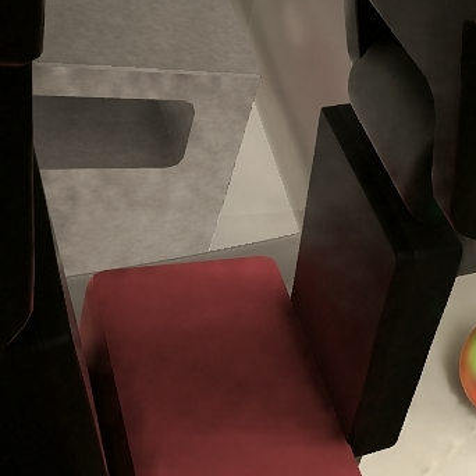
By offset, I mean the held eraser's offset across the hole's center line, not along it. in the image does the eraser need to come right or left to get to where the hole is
left

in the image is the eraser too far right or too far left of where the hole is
too far right

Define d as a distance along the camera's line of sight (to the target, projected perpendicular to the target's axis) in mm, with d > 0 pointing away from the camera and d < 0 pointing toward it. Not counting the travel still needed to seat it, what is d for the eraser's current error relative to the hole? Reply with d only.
-5

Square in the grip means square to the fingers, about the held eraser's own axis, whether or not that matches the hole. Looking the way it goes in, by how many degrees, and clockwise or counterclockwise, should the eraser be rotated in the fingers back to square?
It should be rotated 11° counterclockwise back to square.

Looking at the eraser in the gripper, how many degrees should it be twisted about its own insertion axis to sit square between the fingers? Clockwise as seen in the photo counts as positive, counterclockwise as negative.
-11°
